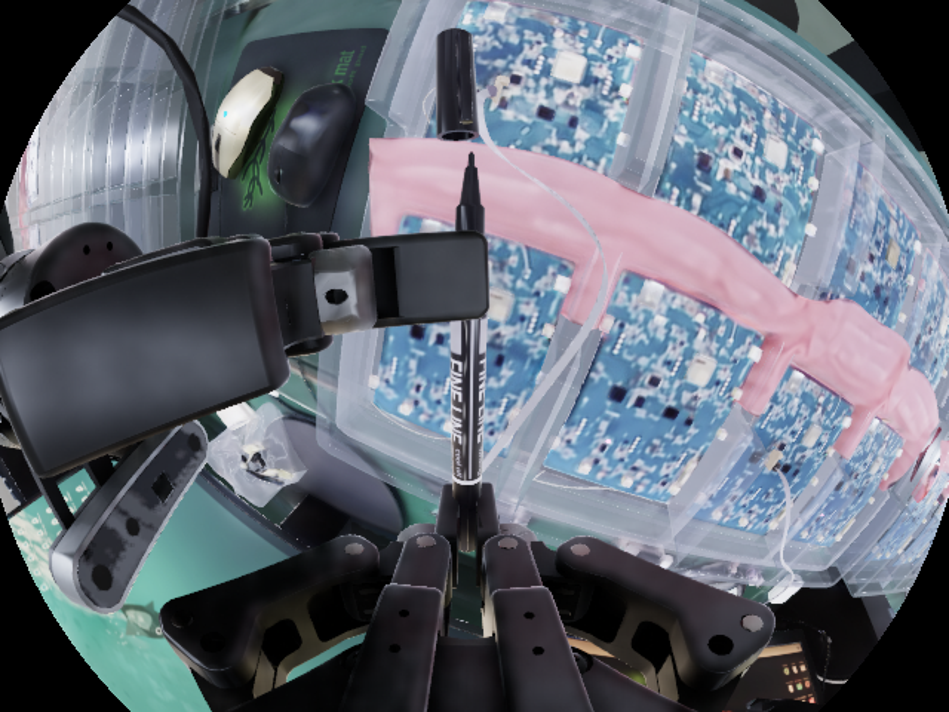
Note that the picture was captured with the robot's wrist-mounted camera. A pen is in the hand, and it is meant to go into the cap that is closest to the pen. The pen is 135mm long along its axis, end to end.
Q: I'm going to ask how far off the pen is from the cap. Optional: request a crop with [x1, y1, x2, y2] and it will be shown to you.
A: [400, 120, 550, 270]
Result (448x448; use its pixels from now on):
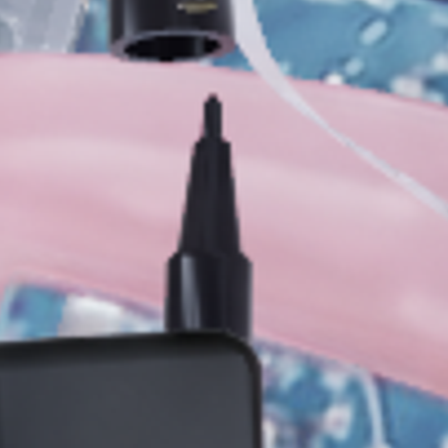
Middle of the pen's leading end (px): [212, 94]
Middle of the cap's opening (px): [172, 47]
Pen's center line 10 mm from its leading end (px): [210, 205]
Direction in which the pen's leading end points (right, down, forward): [0.02, -0.94, -0.34]
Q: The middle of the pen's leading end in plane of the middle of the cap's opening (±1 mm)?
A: No
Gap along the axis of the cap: 4.5 mm
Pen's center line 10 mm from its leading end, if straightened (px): [216, 205]
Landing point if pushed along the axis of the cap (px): [210, 46]
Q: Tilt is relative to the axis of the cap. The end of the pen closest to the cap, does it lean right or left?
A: It leans right.
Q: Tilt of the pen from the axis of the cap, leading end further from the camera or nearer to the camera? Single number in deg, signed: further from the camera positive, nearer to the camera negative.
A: 1
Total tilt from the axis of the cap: 3°
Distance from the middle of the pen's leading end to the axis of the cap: 3.2 mm
